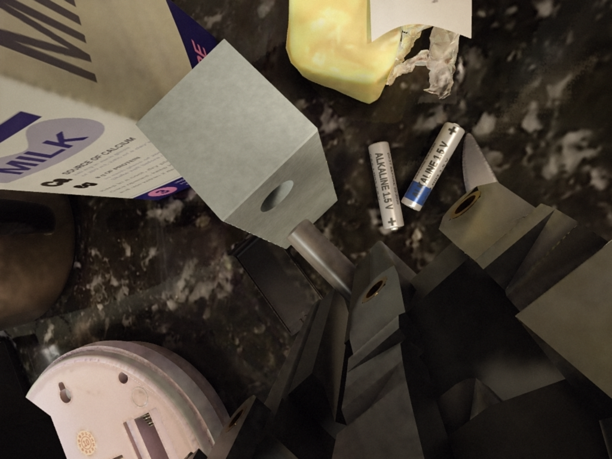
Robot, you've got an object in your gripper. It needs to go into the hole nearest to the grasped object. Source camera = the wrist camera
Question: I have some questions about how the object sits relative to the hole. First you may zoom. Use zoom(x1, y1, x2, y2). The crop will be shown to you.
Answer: zoom(220, 140, 400, 320)
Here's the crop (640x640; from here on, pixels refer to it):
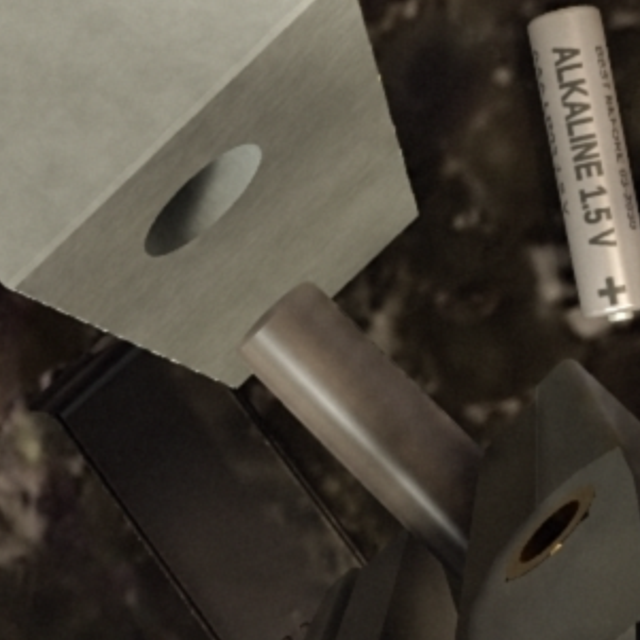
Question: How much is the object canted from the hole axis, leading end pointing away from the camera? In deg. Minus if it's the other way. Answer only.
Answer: -5
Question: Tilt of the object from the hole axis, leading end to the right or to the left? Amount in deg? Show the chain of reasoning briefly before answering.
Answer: Leading end at (270, 313)
20 mm back along its center line: (417, 462)
If it were straight, that would be at (413, 465)
The difference has a component of 5.2 px to the right
At about 10.64 px/mm, that's 5.2 / 10.64 = 0.5 mm
Its back end leans asin(0.5 / 20) = 1° that way, so its leading end points to the left
So: Left, 1°
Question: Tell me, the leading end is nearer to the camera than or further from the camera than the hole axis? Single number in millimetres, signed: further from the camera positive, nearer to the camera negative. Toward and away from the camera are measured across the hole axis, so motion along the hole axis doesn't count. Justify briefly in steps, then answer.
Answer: Leading end at (270, 313), hole at (203, 201)
Gap along the axis ≈ 11.9 mm
Pushed straight in, it lands at (188, 227)
Its miss has a component of 8.9 px further from the camera
Scale that way ≈ 3.2 px/mm
Offset = 8.9 / 3.2 = 2.8 mm
So: 2.8
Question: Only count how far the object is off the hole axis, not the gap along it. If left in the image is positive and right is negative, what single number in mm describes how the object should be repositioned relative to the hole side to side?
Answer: -2.8 mm
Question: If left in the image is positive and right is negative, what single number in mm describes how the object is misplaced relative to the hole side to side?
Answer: +2.8 mm
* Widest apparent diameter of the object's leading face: 107 px
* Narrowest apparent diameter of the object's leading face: 14 px
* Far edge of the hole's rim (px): (218, 218)
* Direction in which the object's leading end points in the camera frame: [-0.70, -0.70, 0.11]
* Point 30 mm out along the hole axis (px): (420, 428)
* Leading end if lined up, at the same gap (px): (287, 288)
